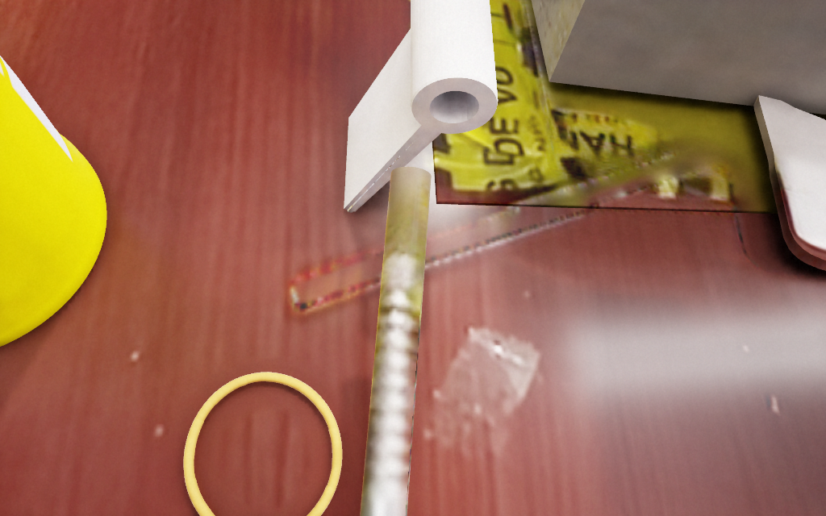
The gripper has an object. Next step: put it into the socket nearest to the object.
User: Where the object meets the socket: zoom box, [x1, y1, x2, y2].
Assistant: [300, 40, 600, 340]
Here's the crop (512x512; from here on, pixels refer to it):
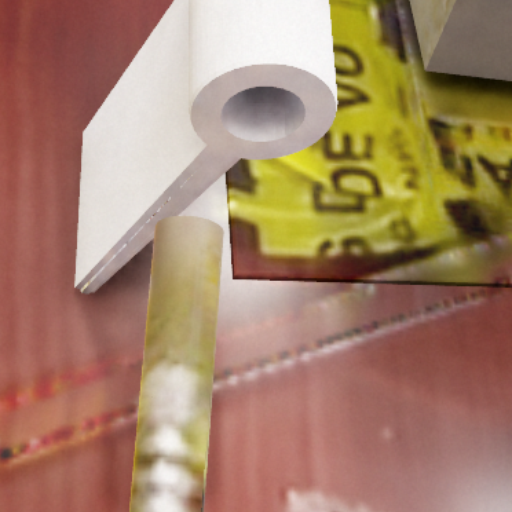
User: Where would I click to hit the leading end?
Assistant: (189, 230)
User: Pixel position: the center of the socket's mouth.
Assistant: (263, 115)
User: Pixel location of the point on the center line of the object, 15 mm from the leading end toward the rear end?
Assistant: (179, 365)
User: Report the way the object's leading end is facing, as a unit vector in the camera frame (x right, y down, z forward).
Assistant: [0.07, -0.97, 0.25]
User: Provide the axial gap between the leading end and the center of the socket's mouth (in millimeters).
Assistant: 15.8
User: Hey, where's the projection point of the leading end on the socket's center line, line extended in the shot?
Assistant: (268, 233)
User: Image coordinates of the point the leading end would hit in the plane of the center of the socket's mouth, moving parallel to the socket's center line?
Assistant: (189, 110)
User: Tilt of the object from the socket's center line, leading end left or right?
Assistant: right
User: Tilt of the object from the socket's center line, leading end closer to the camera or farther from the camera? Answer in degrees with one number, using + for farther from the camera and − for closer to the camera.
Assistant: -9
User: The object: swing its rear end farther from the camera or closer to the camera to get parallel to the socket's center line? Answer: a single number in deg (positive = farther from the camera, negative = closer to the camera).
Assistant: -9
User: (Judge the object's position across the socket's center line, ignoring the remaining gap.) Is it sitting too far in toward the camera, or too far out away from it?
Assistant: Too far in toward the camera
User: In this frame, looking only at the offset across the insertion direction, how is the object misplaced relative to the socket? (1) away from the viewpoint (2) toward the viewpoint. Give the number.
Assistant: 2
